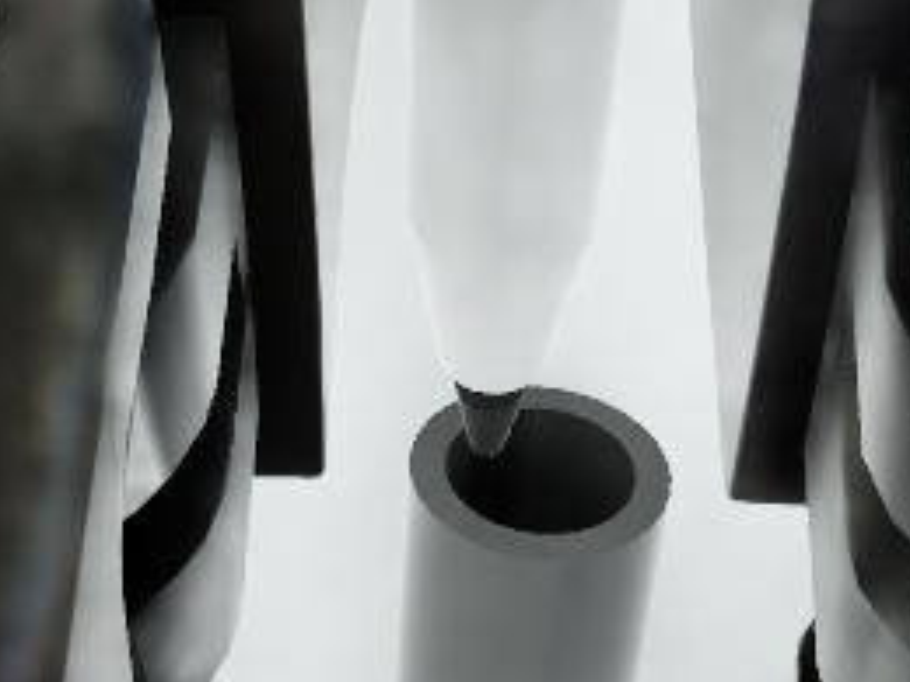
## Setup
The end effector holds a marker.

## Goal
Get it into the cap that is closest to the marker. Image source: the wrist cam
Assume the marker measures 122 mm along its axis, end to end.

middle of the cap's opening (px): (540, 469)
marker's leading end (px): (486, 449)
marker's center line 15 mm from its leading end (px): (500, 234)
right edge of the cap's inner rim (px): (636, 480)
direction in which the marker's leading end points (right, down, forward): [-0.04, 0.71, 0.70]
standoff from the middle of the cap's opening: 4 mm
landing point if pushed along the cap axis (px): (479, 510)
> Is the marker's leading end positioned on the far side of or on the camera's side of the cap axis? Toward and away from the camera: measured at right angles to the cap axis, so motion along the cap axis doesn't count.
camera's side
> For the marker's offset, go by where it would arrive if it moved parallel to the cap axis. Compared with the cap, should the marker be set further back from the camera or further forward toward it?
Further back
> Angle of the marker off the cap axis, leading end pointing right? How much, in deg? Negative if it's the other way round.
1
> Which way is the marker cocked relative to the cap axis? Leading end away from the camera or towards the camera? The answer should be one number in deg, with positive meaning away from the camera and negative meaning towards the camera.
12
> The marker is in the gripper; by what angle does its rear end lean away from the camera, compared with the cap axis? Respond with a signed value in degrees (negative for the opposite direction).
-12
